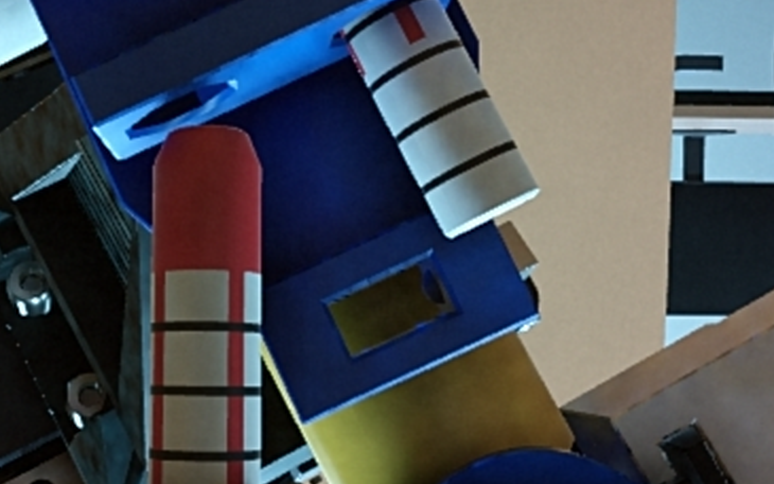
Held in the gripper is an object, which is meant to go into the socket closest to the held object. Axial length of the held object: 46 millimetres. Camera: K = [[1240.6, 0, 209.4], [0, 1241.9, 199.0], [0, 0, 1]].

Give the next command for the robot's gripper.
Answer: Tilt the object's back end 26° to the right and 2° further from the camera, pivoting on its leading end. Move the object 1.2 mm to the left and 6.5 mm further from the camera. Then push it straight in.

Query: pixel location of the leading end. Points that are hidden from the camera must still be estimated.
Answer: (207, 132)

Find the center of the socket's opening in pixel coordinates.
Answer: (181, 109)

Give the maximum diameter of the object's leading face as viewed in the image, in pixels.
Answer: 93 px

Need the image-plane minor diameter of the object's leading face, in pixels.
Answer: 19 px

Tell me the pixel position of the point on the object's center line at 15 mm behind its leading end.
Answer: (205, 311)

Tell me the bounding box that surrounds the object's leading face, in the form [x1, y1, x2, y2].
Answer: [161, 122, 253, 141]

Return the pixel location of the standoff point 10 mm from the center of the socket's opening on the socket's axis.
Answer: (229, 209)

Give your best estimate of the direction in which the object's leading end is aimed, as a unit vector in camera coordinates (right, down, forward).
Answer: [0.01, -0.99, 0.15]

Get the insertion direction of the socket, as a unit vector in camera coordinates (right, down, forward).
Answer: [-0.43, -0.89, 0.13]

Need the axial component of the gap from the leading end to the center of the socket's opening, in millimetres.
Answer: 4.1 mm

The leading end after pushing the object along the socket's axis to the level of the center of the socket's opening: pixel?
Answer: (186, 89)

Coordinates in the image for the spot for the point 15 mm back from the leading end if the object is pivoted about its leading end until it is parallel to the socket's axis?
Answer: (285, 294)
